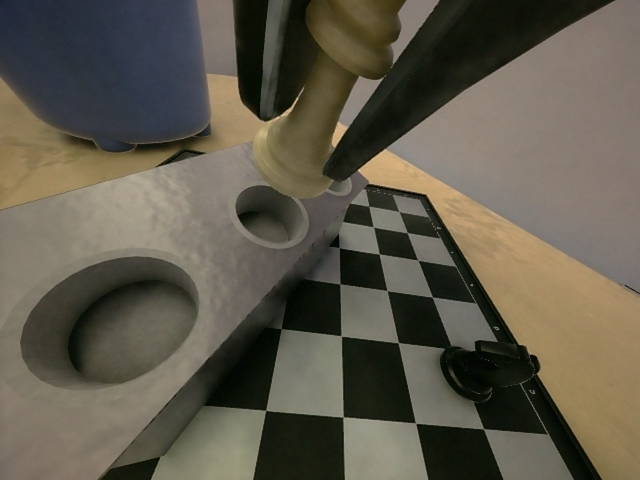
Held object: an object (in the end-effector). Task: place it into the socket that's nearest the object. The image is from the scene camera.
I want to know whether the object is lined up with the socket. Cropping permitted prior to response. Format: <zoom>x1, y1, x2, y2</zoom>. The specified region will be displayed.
<zoom>120, 0, 510, 390</zoom>
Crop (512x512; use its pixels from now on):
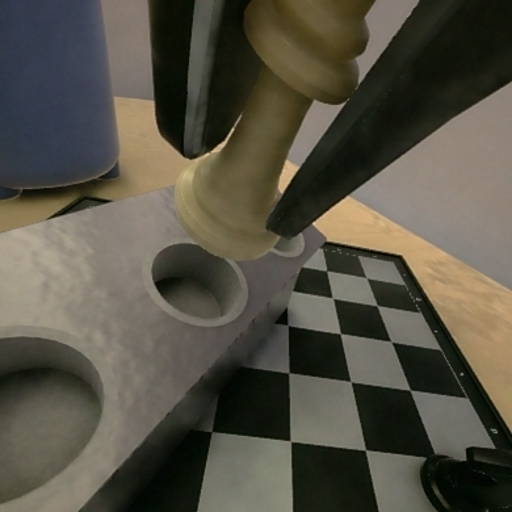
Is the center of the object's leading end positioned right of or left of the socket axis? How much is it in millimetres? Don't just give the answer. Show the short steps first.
Leading end at (229, 215), socket at (200, 278)
Gap along the axis ≈ 25.6 mm
Pushed straight in, it lands at (197, 277)
Its miss has a component of 3.3 px left
Scale that way ≈ 3.29 px/mm
Offset = 3.3 / 3.29 = 1.0 mm
=> left, 1.0 mm
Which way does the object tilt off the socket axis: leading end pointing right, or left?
right
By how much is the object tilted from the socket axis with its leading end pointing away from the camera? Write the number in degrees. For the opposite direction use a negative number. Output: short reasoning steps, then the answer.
If it were straight, the object would be seen about 56° from end-on
It's seen about 46° from end-on
Its rear end leans 56 - 46 = 10° closer to the camera, so its leading end points farther from the camera
=> 10
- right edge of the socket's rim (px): (240, 299)
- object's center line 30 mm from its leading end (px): (293, 72)
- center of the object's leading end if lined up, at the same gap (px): (233, 217)
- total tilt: 10 degrees
